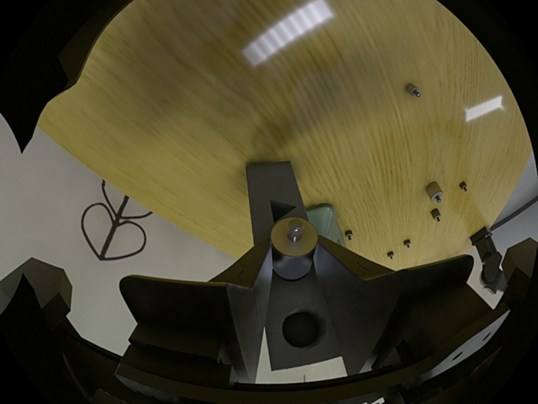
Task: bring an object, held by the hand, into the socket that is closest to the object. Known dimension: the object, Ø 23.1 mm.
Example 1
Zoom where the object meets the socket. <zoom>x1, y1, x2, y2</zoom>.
<zoom>240, 190, 350, 300</zoom>
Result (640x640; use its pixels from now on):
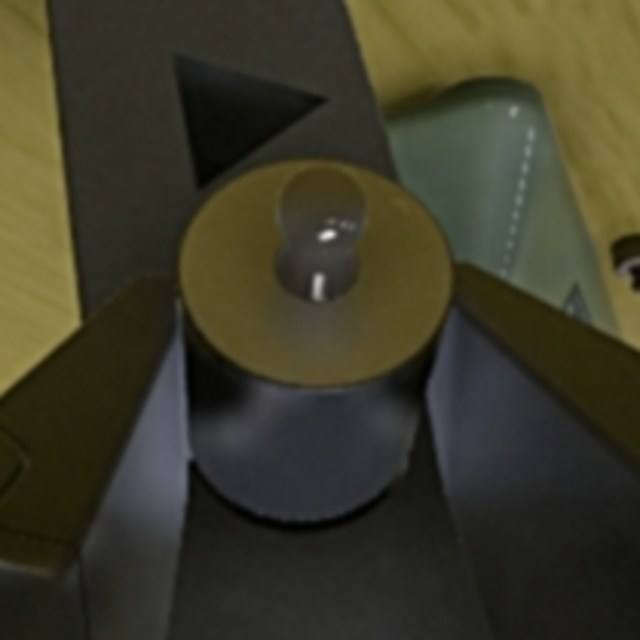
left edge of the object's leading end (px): (186,397)
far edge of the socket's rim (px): (316,319)
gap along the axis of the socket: 7.6 mm
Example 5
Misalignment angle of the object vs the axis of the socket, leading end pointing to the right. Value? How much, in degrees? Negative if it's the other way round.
+1
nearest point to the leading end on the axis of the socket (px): (303,395)
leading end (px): (299,415)
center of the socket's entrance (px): (298,422)
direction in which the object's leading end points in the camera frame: [0.04, 0.69, 0.72]
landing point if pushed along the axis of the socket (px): (295,441)
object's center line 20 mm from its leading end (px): (311,310)
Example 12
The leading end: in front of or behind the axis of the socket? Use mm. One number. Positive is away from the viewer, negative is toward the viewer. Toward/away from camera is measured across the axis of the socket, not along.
-2.2
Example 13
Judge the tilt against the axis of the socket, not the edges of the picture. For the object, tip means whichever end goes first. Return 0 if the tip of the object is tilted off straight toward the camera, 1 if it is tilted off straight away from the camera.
0
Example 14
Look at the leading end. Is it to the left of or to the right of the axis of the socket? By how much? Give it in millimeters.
0.0 mm
